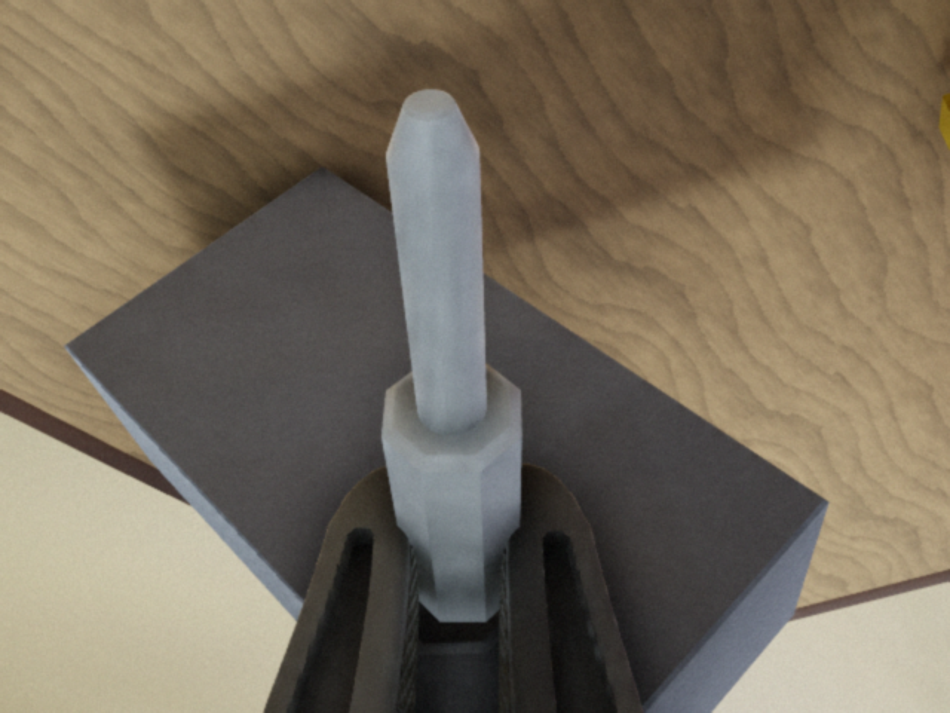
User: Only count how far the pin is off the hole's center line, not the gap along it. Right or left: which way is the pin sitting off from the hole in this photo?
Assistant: right

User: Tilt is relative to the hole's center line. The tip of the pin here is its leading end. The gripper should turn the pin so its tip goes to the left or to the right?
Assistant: So the tip goes to the right.

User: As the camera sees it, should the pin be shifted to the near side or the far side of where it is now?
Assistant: the far side

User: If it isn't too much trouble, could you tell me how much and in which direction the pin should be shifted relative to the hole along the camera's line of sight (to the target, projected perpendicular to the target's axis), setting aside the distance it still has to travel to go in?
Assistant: 3.2 mm away from the camera

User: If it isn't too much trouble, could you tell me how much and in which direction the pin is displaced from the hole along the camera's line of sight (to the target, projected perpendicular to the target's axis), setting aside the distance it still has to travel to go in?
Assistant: 3.2 mm toward the camera
